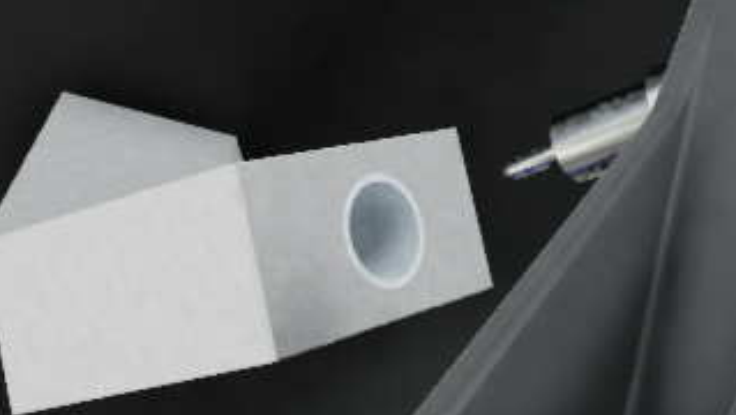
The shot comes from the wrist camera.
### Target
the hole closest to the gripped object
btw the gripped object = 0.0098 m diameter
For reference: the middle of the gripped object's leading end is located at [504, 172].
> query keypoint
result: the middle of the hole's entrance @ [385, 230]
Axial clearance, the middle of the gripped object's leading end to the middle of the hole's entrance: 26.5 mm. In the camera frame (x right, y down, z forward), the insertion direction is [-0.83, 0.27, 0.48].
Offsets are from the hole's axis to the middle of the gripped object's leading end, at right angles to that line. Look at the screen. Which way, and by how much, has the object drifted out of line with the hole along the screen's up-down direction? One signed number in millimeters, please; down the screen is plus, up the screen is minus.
-3.0 mm

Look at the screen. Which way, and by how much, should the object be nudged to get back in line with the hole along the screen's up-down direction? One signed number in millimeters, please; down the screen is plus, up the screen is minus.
+3.0 mm

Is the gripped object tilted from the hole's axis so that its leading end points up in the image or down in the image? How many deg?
down, 5°

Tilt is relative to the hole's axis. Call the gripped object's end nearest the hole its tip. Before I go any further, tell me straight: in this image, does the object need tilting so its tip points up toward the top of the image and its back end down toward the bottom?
Yes

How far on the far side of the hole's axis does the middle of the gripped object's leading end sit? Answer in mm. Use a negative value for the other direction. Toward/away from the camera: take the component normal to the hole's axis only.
-8.3

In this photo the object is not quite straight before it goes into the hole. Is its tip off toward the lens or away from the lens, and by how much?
Toward the lens, 4°

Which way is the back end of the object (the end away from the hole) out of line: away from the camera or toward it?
Away from the camera

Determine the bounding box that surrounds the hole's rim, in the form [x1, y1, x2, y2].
[348, 181, 419, 280]

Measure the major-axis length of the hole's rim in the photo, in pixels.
101 px

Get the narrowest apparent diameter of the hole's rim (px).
69 px

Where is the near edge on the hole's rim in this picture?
[350, 239]

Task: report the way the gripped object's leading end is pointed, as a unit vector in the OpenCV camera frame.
[-0.84, 0.36, 0.41]

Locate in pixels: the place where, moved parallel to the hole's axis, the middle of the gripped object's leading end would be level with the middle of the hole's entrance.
[333, 218]

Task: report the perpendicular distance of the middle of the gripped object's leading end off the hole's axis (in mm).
8.9 mm
